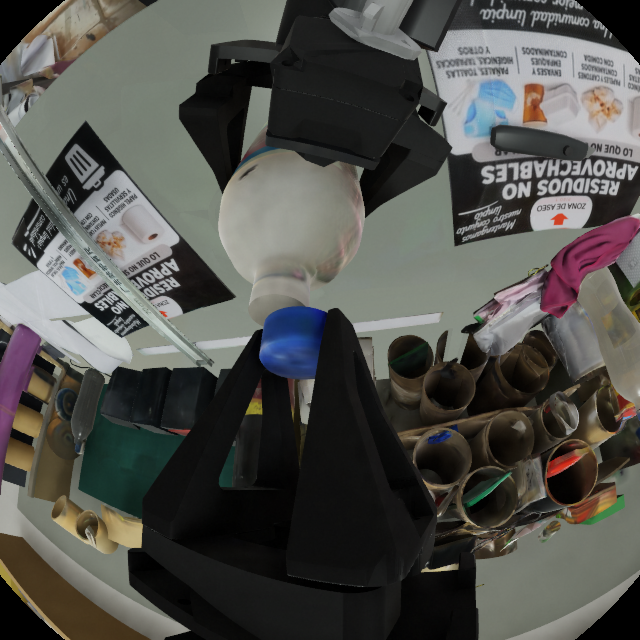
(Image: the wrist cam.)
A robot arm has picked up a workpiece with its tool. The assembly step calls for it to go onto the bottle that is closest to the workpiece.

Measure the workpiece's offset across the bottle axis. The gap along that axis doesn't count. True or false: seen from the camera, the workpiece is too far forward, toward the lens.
True
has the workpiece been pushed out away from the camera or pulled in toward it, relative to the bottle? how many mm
pulled in toward the camera, 3.0 mm
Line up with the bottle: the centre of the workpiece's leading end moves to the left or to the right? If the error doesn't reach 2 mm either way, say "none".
left
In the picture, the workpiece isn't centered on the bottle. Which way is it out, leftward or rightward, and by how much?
Rightward, 9.5 mm
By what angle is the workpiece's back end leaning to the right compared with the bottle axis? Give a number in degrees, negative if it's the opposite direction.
0
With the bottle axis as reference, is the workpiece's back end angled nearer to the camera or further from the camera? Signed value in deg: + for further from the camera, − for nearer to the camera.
+1
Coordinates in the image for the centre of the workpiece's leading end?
(301, 328)
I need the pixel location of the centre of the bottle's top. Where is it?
(278, 313)
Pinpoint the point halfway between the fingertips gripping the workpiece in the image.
(302, 326)
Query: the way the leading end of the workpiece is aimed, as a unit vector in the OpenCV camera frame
[0.02, -0.83, 0.55]
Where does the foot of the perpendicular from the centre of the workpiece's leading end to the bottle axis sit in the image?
(276, 330)
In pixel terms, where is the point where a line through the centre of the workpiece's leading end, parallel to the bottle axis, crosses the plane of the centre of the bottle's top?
(302, 311)
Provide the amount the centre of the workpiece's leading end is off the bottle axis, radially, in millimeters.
10.0 mm
